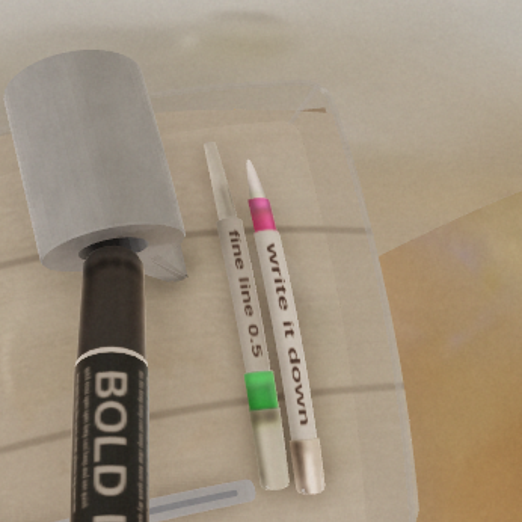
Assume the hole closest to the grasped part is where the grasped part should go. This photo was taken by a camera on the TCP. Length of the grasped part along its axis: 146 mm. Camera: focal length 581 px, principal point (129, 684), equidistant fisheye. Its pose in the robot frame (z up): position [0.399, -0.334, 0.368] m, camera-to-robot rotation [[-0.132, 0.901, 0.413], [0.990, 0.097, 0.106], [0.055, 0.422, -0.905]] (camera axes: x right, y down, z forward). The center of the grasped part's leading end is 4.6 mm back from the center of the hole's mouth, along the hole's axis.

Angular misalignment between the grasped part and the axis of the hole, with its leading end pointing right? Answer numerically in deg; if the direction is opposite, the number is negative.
9

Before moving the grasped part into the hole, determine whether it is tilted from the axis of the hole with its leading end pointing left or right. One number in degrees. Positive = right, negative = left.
9

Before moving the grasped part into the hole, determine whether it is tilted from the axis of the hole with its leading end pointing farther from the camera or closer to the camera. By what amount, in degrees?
Farther, 27 degrees

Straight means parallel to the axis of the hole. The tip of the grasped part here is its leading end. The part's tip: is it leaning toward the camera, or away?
away

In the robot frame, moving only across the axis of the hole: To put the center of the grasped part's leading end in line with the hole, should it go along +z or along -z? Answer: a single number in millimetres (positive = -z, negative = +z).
5.6

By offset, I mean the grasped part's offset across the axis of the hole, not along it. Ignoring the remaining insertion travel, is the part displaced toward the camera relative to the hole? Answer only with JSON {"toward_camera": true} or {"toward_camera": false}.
{"toward_camera": true}

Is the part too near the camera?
Yes

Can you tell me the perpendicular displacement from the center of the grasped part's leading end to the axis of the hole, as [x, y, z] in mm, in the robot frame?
[-0.3, 0.7, -5.6]

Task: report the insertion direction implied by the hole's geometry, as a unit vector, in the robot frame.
[-0.95, -0.33, 0.00]

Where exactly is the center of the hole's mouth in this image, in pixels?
(113, 249)

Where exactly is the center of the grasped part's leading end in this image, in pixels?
(114, 259)

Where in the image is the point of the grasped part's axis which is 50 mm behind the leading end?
(112, 438)

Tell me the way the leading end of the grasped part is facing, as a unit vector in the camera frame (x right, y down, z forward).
[0.00, -1.00, 0.02]

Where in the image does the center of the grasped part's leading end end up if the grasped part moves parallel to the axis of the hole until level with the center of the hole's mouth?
(110, 243)

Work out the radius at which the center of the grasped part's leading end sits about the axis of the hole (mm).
5.7 mm

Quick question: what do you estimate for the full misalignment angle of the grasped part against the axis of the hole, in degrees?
29 degrees
